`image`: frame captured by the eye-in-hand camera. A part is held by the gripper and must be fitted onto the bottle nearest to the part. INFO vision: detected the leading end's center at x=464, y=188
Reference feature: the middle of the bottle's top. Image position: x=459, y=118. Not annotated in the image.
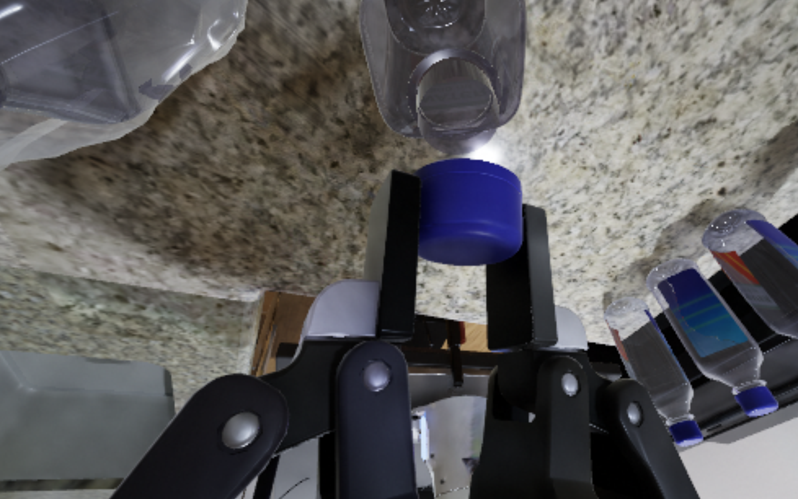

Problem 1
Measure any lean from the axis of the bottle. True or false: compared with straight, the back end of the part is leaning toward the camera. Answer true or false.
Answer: false

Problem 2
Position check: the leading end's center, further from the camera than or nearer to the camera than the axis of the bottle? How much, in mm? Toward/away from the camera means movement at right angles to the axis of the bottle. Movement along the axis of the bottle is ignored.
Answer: 8.4 mm further

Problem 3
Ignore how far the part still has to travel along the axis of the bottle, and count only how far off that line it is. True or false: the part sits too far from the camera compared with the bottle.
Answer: True

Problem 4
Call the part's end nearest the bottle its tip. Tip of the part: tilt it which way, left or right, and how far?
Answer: 10° to the left

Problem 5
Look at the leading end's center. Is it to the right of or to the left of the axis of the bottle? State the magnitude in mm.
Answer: 2.1 mm left

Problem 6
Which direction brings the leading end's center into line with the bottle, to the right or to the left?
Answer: right

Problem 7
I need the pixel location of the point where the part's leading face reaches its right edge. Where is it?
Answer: x=521, y=187

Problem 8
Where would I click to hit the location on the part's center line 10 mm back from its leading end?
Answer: x=464, y=222

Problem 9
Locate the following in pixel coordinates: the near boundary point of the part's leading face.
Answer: x=453, y=157

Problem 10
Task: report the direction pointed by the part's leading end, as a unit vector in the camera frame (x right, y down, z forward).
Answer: [0.02, -0.92, 0.39]

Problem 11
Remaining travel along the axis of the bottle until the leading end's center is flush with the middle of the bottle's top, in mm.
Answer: 23.8 mm

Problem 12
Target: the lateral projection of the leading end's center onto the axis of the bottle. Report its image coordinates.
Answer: x=467, y=161

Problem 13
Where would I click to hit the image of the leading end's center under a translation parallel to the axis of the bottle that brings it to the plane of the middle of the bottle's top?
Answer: x=457, y=144

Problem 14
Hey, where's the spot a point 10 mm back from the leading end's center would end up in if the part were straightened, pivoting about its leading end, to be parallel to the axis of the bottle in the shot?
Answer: x=469, y=212
